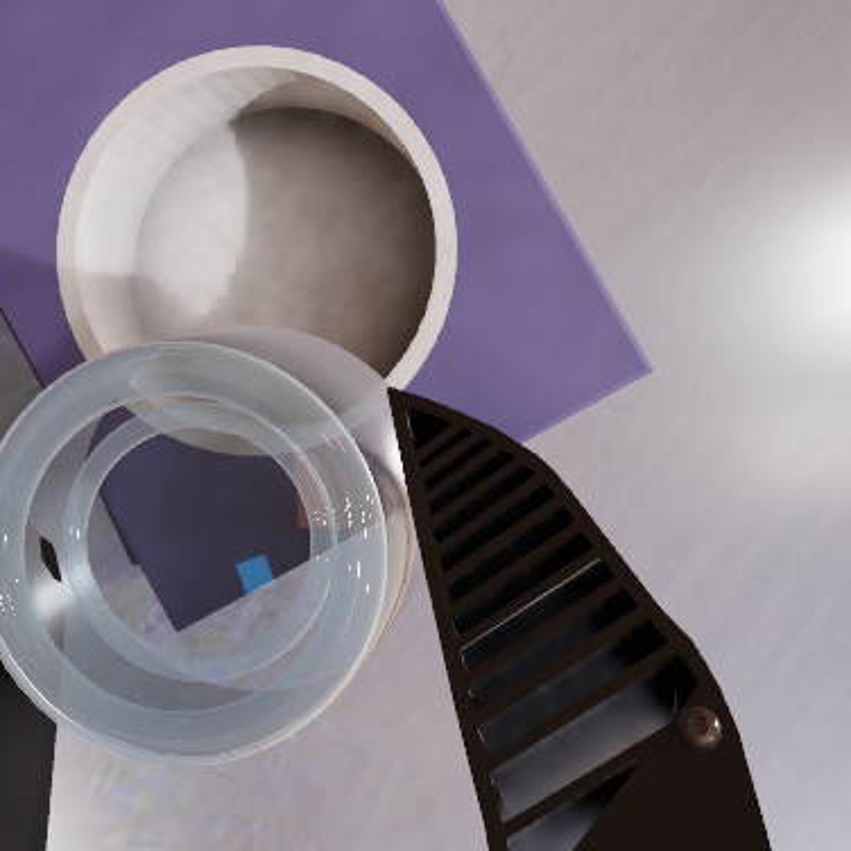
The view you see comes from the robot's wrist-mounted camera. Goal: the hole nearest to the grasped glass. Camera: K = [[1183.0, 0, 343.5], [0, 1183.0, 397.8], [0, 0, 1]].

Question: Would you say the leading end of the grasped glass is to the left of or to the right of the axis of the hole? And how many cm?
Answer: Right, 0.1 cm

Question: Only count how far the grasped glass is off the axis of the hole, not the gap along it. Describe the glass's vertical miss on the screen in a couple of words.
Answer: Too far down

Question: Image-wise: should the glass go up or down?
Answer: Up

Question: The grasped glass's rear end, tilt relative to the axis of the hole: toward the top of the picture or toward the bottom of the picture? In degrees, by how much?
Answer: Up, 1°

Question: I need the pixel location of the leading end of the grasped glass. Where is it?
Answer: [255, 509]

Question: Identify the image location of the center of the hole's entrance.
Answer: [252, 252]

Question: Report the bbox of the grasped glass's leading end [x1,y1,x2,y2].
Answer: [79, 326, 438, 690]

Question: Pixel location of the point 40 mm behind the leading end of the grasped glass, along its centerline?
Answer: [179, 552]

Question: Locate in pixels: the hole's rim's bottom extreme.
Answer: [252, 436]

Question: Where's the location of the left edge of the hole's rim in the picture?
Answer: [75, 254]

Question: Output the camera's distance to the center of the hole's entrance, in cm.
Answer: 16.5 cm

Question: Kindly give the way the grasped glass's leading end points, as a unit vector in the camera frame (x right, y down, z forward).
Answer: [0.12, -0.02, 0.99]

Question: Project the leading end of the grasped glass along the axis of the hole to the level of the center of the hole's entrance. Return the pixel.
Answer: [259, 506]
